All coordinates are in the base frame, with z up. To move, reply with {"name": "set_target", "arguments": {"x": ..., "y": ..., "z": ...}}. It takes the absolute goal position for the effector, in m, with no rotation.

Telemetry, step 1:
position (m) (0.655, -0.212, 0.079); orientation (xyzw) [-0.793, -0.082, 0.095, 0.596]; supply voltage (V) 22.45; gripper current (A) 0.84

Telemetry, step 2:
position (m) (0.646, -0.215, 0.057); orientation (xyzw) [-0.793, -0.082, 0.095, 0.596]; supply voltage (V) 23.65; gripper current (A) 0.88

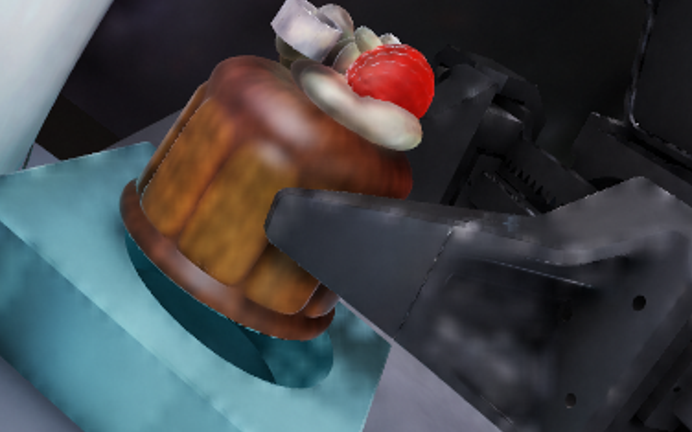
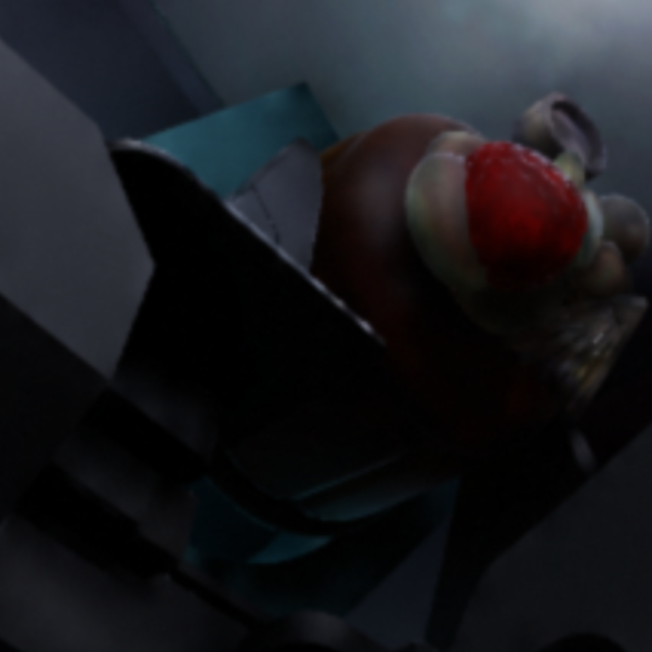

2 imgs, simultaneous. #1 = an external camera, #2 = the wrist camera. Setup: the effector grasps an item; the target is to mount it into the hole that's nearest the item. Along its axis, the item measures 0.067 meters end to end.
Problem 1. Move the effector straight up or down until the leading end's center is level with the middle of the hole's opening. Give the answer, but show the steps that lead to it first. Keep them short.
Now at (0.646, -0.215, 0.057)
Move by (0.000, 0.000, -0.004)
x: 0.646 + 0.000 = 0.646
y: -0.215 + 0.000 = -0.215
z: 0.057 - 0.004 = 0.053
Final answer: {"name": "set_target", "arguments": {"x": 0.646, "y": -0.215, "z": 0.053}}
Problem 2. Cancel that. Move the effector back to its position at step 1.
{"name": "set_target", "arguments": {"x": 0.655, "y": -0.212, "z": 0.079}}
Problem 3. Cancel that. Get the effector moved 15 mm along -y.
{"name": "set_target", "arguments": {"x": 0.646, "y": -0.230, "z": 0.057}}
